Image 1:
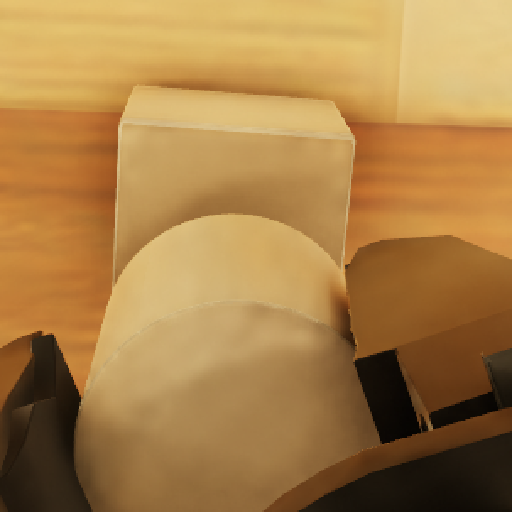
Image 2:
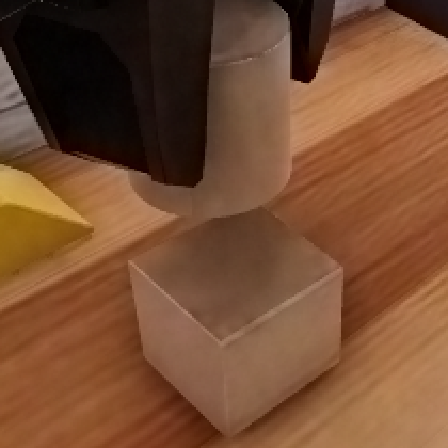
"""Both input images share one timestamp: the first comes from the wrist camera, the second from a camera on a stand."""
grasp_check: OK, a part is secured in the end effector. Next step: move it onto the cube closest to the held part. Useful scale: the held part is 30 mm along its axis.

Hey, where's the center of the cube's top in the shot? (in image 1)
[231, 240]

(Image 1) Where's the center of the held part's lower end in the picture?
[232, 335]

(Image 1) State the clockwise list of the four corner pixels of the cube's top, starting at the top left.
[117, 118], [358, 136], [336, 352], [108, 341]

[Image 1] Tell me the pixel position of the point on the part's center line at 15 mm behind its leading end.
[234, 387]

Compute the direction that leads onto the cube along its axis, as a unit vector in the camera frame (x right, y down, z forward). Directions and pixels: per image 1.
[-0.11, -0.29, 0.95]

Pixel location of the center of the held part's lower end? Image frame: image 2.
[211, 168]

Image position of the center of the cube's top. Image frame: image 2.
[236, 262]

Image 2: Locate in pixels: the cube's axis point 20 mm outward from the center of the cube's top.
[231, 181]

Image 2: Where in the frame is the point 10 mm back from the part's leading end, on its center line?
[207, 123]

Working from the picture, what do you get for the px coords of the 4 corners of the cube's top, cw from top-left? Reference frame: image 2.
[124, 258], [251, 194], [345, 266], [219, 343]

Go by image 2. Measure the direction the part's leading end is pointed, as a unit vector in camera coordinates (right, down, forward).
[-0.11, 0.77, 0.63]

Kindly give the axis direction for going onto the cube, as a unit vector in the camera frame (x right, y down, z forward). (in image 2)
[-0.11, 0.77, 0.63]

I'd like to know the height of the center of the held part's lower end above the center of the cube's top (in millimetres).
19.5 mm

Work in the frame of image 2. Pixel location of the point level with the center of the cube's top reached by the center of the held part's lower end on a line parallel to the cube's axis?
[217, 247]

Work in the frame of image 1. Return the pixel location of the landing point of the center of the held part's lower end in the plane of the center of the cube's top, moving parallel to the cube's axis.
[230, 283]

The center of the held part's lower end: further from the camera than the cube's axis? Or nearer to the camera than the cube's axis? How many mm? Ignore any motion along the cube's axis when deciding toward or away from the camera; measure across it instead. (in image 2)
further, 4.7 mm

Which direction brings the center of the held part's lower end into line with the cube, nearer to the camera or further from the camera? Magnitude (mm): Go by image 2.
nearer, 4.7 mm

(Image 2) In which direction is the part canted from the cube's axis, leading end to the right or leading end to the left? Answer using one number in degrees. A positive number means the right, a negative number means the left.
0

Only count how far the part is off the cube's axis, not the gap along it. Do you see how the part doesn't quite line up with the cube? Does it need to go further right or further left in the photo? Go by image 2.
It needs to go further right.

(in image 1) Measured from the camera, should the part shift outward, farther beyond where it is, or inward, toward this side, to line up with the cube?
Inward

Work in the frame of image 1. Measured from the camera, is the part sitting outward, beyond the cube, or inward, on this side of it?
Outward

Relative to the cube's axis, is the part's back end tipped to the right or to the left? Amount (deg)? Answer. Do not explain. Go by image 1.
0°
